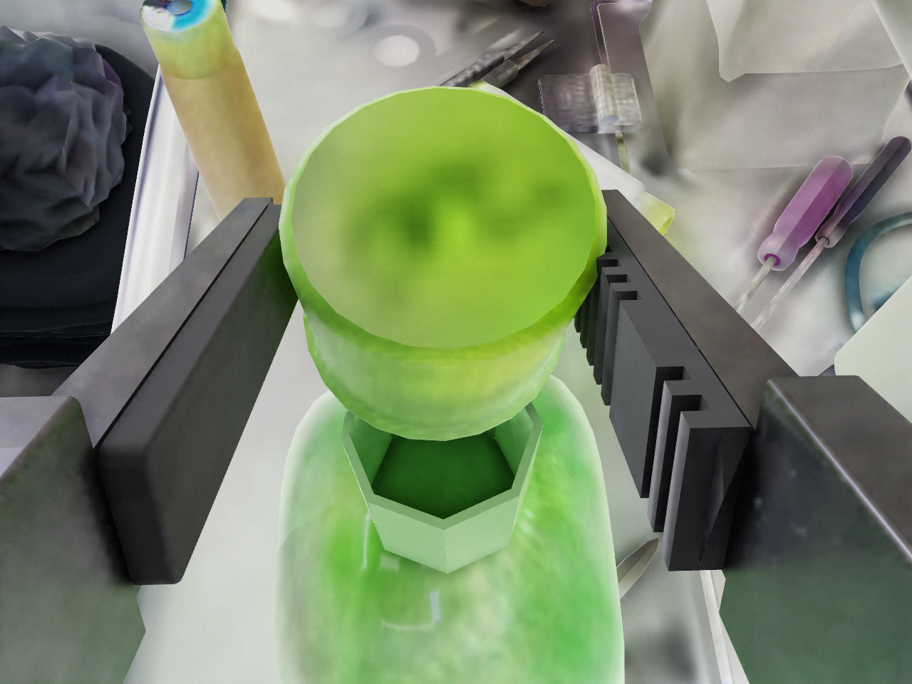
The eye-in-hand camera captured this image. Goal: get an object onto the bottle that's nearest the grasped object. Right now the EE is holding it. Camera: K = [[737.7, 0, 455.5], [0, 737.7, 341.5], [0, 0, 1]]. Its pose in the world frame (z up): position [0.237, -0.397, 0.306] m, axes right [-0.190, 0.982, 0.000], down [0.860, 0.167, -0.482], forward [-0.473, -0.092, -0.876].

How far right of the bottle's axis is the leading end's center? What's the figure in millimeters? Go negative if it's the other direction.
0

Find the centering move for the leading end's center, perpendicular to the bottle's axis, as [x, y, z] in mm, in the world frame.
[11.7, 3.0, 0.0]

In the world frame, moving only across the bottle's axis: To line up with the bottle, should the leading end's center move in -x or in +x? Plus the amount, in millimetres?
12 mm +x

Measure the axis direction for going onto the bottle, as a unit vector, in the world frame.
[0.00, 0.00, -1.00]

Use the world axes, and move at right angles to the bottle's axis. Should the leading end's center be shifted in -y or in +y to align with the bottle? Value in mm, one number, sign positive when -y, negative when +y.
-3

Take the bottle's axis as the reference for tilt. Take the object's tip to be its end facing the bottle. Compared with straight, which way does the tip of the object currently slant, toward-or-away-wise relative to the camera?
Away from the camera

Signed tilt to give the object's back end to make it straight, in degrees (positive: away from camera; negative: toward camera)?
+9°

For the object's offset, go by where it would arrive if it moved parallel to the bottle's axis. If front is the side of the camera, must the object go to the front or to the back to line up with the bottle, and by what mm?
To the front, 12 mm.

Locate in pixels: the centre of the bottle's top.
[441, 426]

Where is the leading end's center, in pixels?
[435, 316]

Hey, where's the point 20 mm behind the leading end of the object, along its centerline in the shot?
[430, 252]

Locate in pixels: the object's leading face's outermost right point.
[564, 309]

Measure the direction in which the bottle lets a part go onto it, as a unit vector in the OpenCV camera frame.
[0.00, 0.48, 0.88]

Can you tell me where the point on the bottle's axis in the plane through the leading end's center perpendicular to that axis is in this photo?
[439, 392]

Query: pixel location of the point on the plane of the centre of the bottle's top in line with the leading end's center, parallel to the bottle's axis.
[437, 355]
